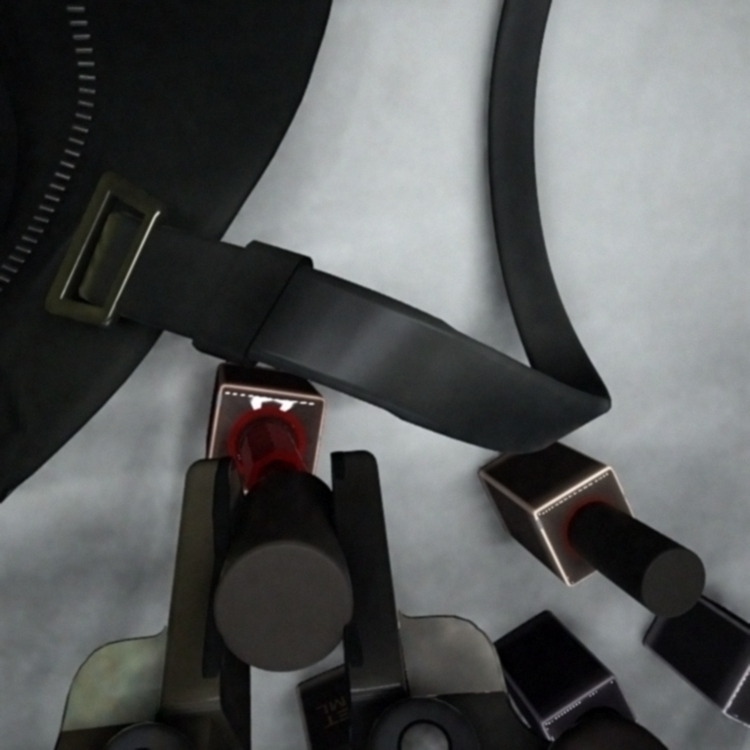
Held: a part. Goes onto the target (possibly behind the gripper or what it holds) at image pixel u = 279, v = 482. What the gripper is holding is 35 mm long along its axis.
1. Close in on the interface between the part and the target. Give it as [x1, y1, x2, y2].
[160, 410, 410, 660]
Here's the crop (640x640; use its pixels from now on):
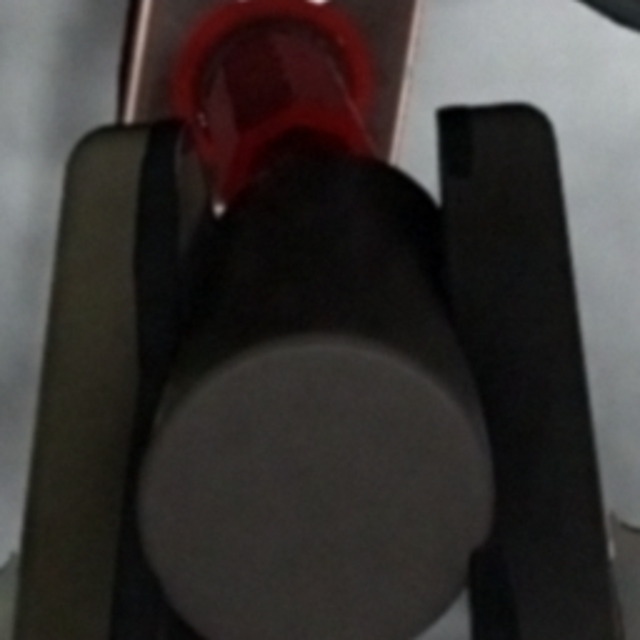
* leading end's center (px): (332, 273)
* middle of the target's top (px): (304, 185)
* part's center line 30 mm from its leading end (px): (319, 464)
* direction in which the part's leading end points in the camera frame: [-0.10, -0.12, 0.99]
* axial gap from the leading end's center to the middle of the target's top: 21 mm
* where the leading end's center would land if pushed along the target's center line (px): (304, 184)
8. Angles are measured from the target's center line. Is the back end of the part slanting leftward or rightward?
It slants leftward.
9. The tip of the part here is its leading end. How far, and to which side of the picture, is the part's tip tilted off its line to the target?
7° to the right
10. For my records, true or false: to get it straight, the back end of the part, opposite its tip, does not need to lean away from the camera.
False
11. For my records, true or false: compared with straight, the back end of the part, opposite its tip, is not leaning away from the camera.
True
